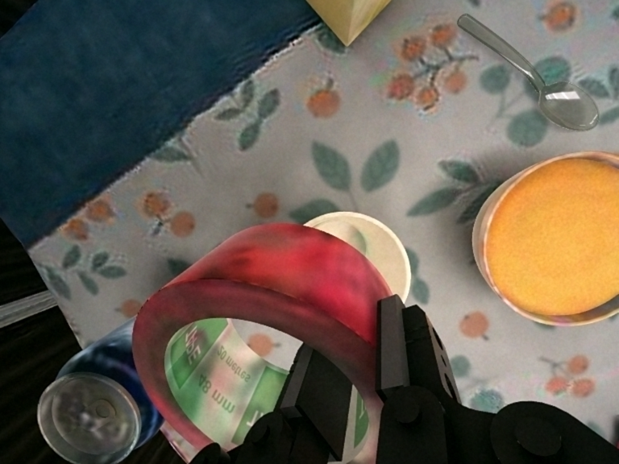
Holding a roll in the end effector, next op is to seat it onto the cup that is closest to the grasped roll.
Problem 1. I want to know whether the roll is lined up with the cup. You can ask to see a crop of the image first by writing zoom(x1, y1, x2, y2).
zoom(180, 84, 560, 464)
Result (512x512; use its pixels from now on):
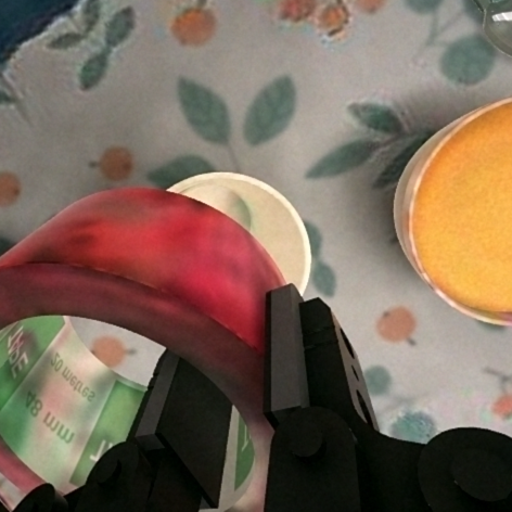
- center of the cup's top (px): [220, 262]
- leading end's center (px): [153, 316]
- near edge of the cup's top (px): [223, 172]
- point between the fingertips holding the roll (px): [249, 346]
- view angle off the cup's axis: 19°
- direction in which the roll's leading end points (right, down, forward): [0.25, -0.36, 0.90]
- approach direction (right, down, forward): [0.05, -0.14, 0.99]
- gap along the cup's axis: 20 mm
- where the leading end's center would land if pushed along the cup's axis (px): [158, 295]

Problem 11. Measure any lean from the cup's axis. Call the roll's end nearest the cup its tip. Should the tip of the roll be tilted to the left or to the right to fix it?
The tip should be tilted to the left.

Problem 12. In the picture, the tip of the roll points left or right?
right

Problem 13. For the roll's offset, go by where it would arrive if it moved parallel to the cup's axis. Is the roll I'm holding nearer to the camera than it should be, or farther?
It's farther than it should be.

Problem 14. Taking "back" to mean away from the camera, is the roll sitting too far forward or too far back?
too far back

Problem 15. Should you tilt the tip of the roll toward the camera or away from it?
away

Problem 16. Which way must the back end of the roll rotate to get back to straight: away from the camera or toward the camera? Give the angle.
Toward the camera, 14°
